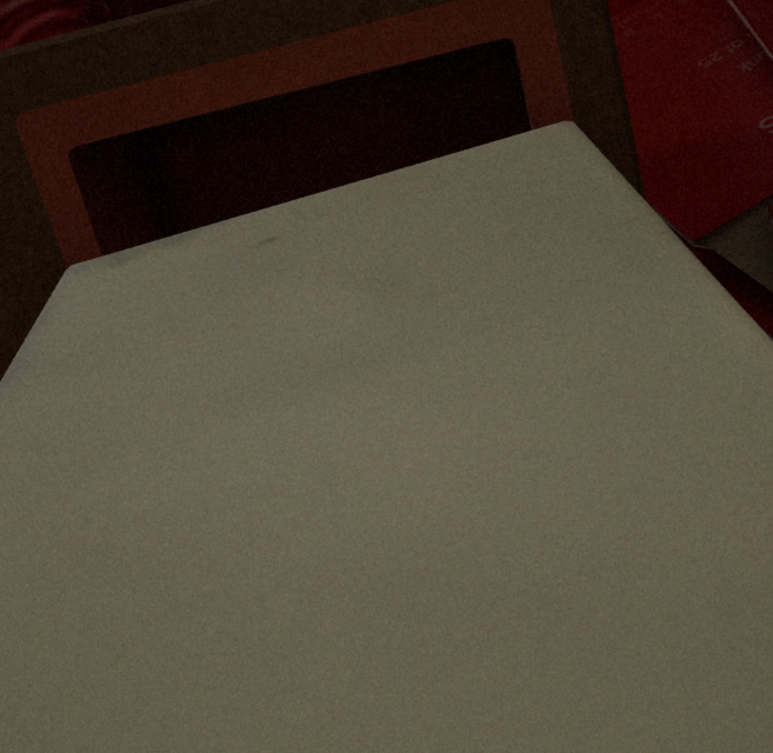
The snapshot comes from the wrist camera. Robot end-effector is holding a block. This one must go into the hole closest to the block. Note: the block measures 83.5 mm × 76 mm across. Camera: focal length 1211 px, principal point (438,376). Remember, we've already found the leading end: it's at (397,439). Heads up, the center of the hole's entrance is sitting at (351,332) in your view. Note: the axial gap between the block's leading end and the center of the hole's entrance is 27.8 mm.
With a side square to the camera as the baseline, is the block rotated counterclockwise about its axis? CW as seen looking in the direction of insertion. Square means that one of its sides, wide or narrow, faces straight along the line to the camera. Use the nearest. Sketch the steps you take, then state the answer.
Across its leading end, its midline runs from (166,505) to (631,372)
Square to the camera, that would run from (155,471) to (636,407)
So it's rolled about 9° counterclockwise
Final answer: Yes

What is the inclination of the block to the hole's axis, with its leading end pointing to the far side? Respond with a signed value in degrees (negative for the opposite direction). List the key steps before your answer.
Leading end at (397,439)
50 mm back along its center line: (422,627)
If it were straight, that would be at (370,600)
The difference has a component of 17.4 px to the far side
At about 7.41 px/mm, that's 17.4 / 7.41 = 2.3 mm
Its tail end leans asin(2.3 / 50) = 3° that way, so its leading end points to the near side
Final answer: -3

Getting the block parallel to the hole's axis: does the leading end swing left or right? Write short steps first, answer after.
Leading end at (397,439)
50 mm back along its center line: (422,627)
If it were straight, that would be at (370,600)
The difference has a component of 57.9 px right
At about 8.41 px/mm, that's 57.9 / 8.41 = 6.9 mm
Its tail end leans asin(6.9 / 50) = 8° that way, so its leading end points left
Final answer: Right

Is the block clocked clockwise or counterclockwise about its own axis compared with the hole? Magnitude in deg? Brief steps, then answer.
Across its leading end, its midline runs from (166,505) to (631,372)
Matched to the hole, that would run from (164,500) to (632,378)
So it's rolled about 2° counterclockwise
Final answer: Counterclockwise, 2°

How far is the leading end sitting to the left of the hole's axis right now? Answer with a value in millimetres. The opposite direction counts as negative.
-11.7

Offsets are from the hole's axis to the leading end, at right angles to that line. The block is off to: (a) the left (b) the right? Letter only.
b

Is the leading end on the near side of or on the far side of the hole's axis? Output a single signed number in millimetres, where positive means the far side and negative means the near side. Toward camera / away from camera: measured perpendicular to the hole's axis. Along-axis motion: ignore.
6.2

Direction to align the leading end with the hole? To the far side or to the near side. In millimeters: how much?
Near side, 6.2 mm

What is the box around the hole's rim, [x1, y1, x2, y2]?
[65, 35, 614, 583]

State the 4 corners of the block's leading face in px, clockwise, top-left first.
(63,264), (573,115), (679,586), (252,706)

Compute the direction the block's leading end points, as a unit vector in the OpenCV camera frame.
[-0.09, -0.40, 0.91]

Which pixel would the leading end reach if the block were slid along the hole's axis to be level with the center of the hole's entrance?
(407,380)
